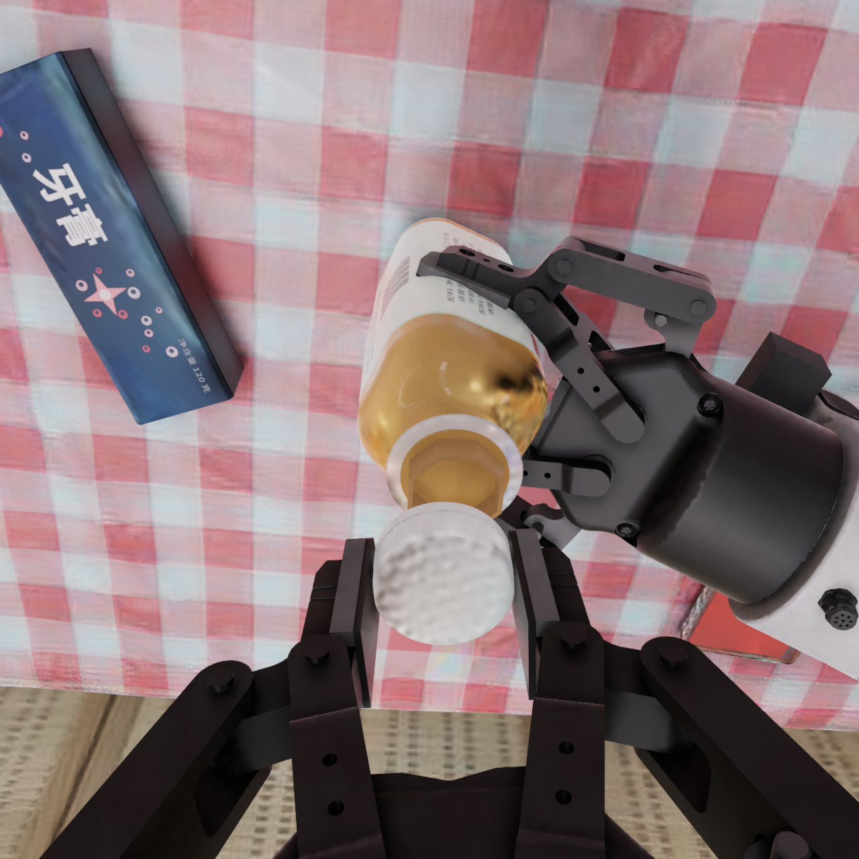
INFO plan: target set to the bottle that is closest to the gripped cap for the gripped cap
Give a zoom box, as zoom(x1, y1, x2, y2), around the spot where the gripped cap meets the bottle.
zoom(260, 390, 550, 680)
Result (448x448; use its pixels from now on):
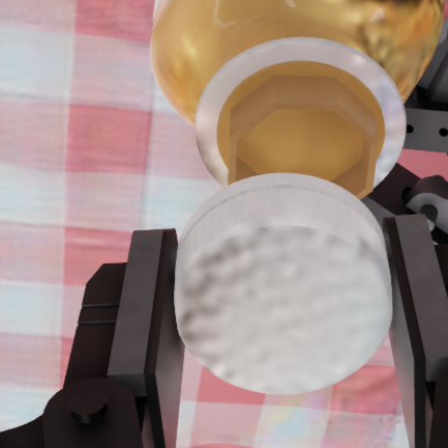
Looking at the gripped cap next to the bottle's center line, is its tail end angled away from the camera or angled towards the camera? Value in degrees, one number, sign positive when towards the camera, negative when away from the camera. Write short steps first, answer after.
Leading end at x=281, y=262
10 mm back along its center line: x=283, y=299
If it were straight, that would be at x=282, y=304
The difference has a component of 4.5 px towards the camera
At about 4.6 px/mm, that's 4.5 / 4.6 = 1.0 mm
Its tail end leans asin(1.0 / 10) = 6° that way, so its leading end points away from the camera
Final answer: 6
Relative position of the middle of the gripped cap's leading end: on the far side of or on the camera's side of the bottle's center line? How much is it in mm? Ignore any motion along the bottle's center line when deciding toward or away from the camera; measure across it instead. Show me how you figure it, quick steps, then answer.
Leading end at x=281, y=262, bottle at x=302, y=164
Gap along the axis ≈ 29.3 mm
Pushed straight on, it lands at x=279, y=158
Its miss has a component of 7.6 px towards the camera
Scale that way ≈ 4.22 px/mm
Offset = 7.6 / 4.22 = 1.8 mm
Final answer: Camera's side, 1.8 mm
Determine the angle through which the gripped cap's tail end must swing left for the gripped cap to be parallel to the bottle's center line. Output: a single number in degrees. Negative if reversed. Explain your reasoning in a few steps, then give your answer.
Leading end at x=281, y=262
10 mm back along its center line: x=283, y=299
If it were straight, that would be at x=282, y=304
The difference has a component of 0.7 px right
At about 6.21 px/mm, that's 0.7 / 6.21 = 0.1 mm
Its tail end leans asin(0.1 / 10) = 1° that way, so its leading end points left
Final answer: 1
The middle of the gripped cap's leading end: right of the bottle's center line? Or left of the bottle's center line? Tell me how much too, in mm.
Left, 4.3 mm
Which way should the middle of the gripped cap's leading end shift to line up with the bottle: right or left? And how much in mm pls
Right, 4.3 mm
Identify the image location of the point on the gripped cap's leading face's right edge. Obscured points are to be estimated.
x=387, y=258
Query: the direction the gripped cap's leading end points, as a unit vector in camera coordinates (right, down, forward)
[-0.01, -0.44, 0.90]
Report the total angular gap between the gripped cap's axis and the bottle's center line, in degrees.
6°
